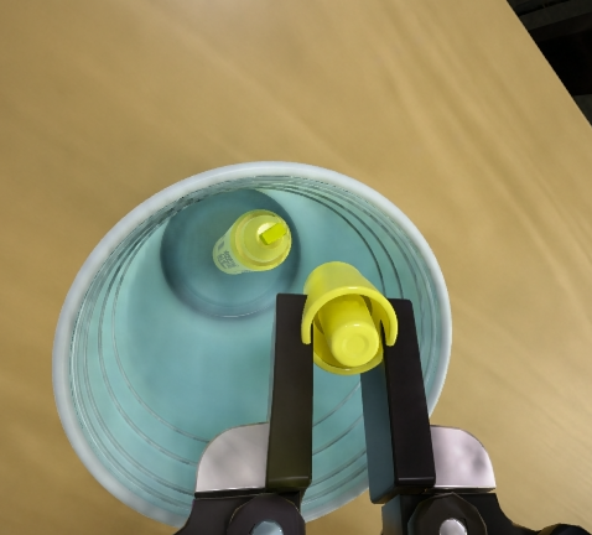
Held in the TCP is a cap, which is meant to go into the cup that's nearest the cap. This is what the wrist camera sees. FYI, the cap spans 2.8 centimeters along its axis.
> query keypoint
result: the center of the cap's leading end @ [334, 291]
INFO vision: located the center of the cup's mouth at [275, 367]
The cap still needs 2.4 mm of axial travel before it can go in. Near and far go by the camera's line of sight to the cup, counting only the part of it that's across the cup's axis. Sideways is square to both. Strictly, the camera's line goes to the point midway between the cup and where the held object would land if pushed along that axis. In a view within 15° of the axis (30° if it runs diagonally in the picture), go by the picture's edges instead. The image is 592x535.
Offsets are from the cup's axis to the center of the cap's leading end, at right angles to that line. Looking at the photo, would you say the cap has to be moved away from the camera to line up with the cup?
Yes

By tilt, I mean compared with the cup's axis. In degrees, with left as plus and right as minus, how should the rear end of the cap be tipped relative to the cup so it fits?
-8.6°

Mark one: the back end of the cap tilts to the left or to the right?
left
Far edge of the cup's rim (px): [355, 492]
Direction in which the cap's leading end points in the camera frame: [-0.15, -0.30, 0.94]
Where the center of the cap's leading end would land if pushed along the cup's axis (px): [332, 288]
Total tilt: 8.9 deg
